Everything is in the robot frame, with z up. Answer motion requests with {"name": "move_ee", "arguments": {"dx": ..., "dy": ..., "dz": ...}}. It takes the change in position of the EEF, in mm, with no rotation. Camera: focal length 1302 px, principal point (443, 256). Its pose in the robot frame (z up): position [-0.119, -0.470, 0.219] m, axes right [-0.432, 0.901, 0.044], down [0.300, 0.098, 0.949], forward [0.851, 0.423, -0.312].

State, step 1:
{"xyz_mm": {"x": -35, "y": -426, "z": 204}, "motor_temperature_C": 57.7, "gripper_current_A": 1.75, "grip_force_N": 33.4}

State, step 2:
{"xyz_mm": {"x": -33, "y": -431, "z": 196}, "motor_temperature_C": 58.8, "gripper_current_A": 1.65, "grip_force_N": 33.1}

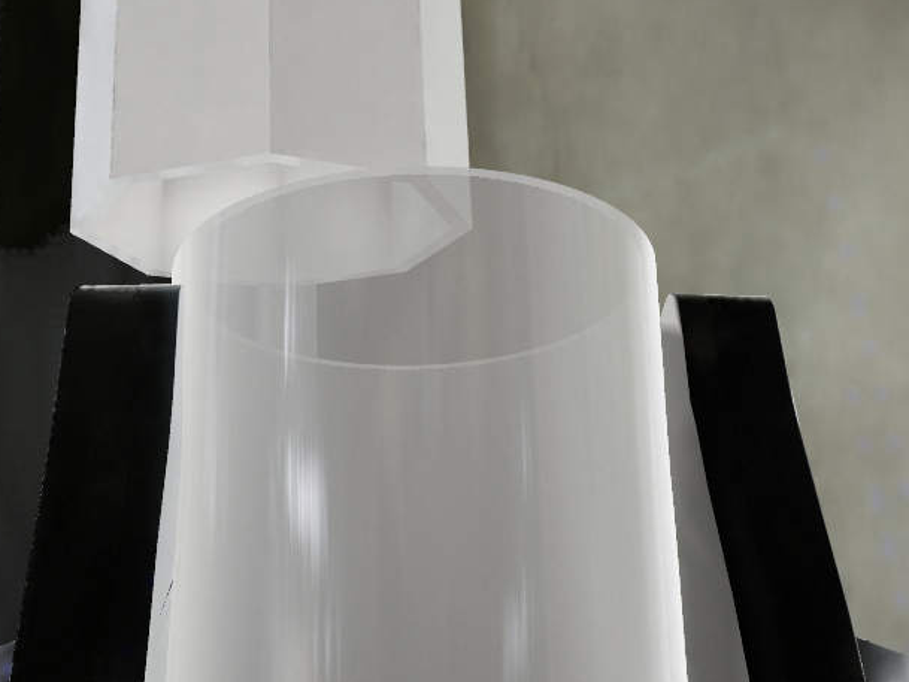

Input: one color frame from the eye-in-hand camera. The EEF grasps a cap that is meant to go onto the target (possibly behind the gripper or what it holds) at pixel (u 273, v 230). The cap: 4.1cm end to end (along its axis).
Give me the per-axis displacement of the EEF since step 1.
{"x": 2, "y": -5, "z": -8}
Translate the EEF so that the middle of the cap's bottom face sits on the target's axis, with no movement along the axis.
{"name": "move_ee", "arguments": {"dx": 4, "dy": -10, "dz": 0}}
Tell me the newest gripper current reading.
1.65 A
